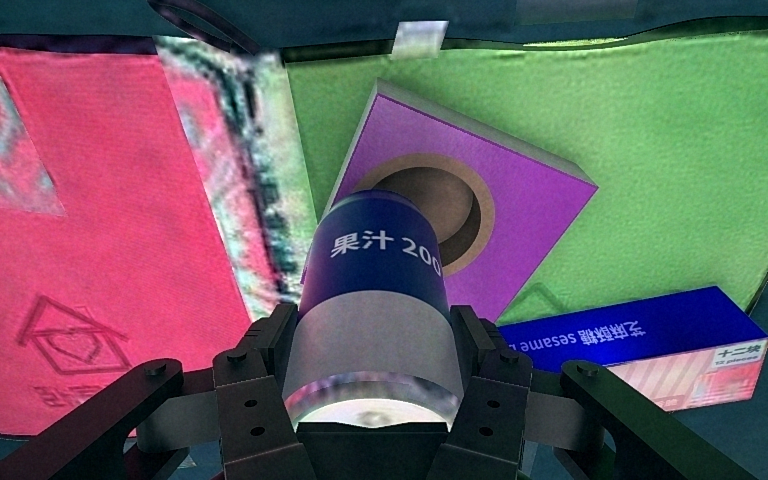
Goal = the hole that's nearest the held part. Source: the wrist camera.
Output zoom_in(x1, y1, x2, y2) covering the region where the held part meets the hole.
zoom_in(220, 110, 590, 480)
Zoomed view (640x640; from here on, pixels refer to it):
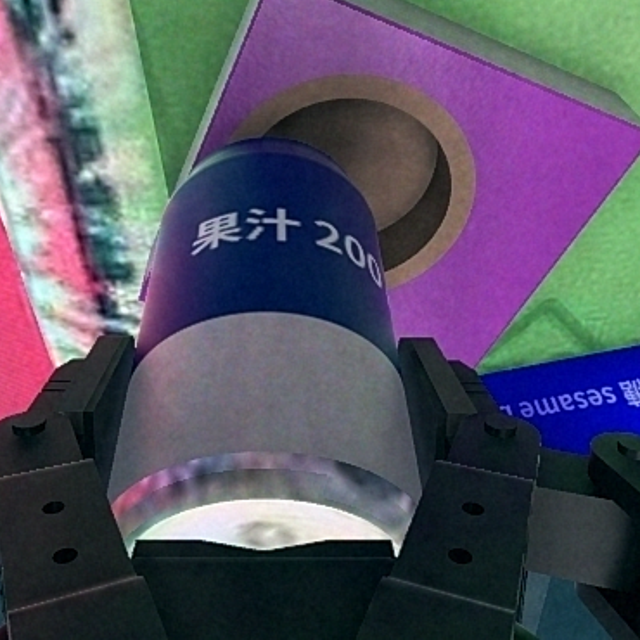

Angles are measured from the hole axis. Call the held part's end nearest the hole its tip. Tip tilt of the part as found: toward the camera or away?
As found, the tip is tilted 5° toward the camera.

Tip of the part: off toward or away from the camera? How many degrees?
Toward, 5°

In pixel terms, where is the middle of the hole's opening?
[344, 196]

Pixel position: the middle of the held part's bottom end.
[268, 214]

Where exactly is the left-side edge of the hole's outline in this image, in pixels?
[239, 204]

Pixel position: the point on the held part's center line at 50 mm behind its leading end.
[267, 352]

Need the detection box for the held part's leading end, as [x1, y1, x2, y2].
[178, 137, 358, 281]

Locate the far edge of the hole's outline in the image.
[347, 280]

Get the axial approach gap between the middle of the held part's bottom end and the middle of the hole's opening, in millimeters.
6 mm

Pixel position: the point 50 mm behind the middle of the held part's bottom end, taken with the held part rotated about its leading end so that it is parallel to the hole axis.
[266, 339]

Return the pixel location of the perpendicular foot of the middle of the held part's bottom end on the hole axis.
[346, 207]

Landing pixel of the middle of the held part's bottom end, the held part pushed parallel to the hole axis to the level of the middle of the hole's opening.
[268, 203]
